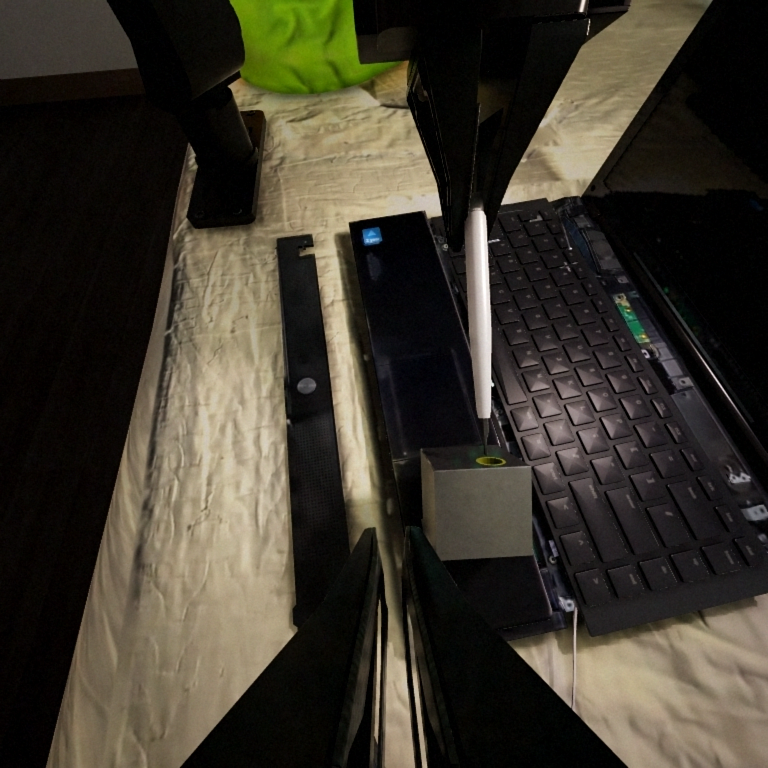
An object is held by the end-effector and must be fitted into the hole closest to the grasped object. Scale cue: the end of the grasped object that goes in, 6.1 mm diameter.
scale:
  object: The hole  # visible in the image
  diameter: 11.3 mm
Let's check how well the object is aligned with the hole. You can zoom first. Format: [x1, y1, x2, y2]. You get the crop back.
[450, 380, 550, 480]
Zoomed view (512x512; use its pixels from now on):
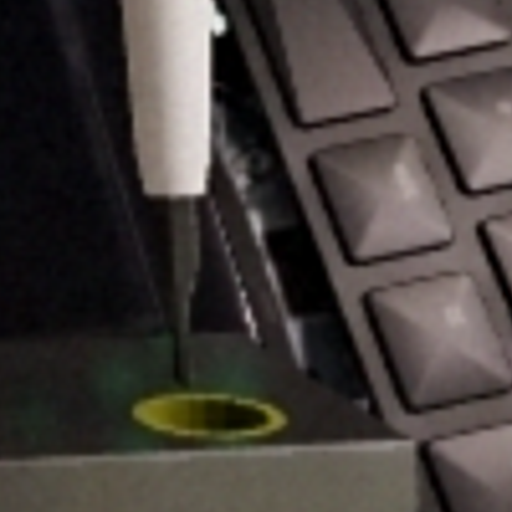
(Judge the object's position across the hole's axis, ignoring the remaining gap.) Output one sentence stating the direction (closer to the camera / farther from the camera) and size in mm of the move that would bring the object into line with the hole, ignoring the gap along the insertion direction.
Move it 3.2 mm farther from the camera.
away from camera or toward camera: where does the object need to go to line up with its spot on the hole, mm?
away from camera, 3.2 mm
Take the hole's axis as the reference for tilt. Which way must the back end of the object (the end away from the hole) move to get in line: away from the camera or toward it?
Toward it
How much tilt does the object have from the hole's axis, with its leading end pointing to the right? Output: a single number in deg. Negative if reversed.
1
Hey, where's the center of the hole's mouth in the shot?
(207, 415)
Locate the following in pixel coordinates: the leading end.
(183, 396)
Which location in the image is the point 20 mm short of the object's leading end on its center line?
(174, 183)
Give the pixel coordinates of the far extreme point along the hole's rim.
(207, 398)
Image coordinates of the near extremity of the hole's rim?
(208, 432)
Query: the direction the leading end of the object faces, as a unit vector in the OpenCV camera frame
[0.04, 1.00, -0.03]
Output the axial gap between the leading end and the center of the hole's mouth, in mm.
2.6
